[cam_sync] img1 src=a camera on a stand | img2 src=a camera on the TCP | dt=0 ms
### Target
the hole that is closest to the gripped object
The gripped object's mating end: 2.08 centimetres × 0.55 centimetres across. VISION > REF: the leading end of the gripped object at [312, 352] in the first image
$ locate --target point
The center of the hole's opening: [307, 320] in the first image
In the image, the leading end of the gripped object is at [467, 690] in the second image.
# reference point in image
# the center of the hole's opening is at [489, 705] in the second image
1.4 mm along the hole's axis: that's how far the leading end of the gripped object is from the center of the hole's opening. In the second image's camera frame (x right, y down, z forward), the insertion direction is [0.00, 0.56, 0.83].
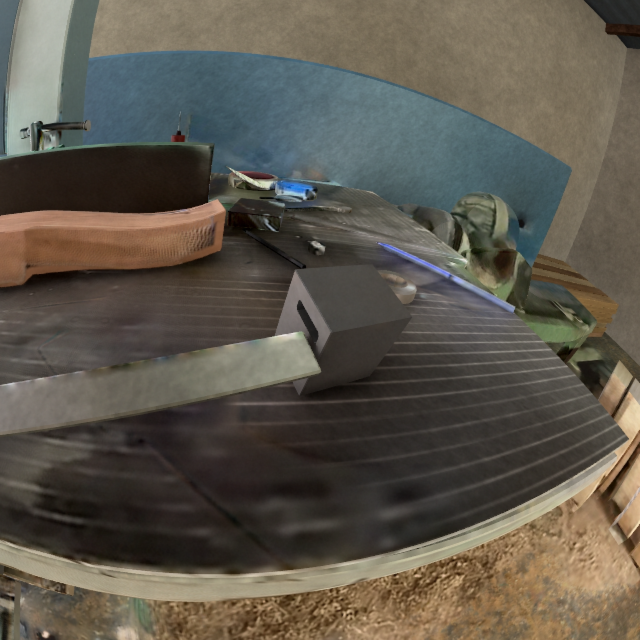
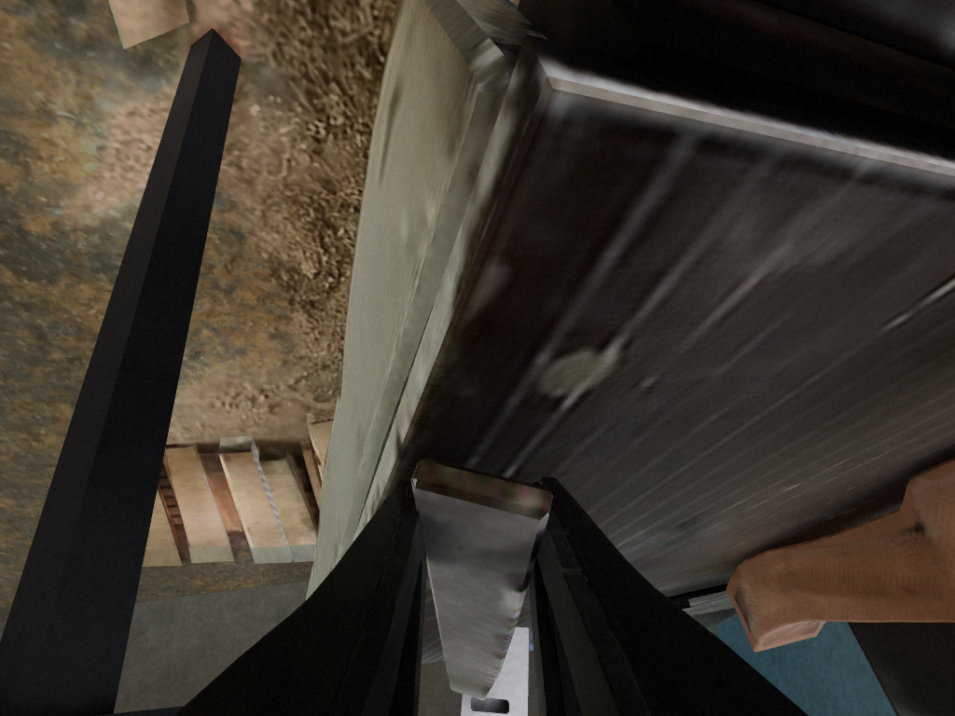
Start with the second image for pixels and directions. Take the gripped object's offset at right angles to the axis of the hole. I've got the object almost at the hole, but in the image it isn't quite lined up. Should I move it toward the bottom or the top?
bottom
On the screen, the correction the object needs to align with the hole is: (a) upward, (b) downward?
(b) downward
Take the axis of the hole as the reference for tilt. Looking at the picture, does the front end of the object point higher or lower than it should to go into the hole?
lower
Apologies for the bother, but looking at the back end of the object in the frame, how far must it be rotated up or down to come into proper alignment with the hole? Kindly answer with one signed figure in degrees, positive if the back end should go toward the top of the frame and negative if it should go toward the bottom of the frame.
-4.1°
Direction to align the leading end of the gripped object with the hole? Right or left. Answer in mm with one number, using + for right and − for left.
+12.6
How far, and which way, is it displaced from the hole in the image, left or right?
12.6 mm left
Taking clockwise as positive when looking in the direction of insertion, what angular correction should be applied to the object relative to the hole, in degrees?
-11.5°
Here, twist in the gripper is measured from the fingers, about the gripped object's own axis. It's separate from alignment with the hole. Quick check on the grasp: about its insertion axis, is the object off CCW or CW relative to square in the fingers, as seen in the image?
CW
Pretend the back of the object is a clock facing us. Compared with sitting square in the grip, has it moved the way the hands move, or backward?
It has moved the way the hands move, 15.9°.
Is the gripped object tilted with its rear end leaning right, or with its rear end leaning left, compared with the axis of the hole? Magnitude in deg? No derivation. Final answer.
Right, 1.0 degrees
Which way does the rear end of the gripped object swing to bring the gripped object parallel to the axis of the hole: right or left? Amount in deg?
Left, 1.0 degrees
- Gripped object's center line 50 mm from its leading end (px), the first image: [198, 379]
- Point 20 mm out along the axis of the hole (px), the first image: [265, 327]
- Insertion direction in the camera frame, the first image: [0.86, -0.14, 0.49]
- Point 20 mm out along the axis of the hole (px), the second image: [490, 705]
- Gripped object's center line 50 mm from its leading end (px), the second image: [468, 679]
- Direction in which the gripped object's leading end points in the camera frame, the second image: [-0.02, 0.62, 0.78]
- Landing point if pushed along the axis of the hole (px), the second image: [467, 690]
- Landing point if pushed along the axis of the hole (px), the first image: [315, 352]
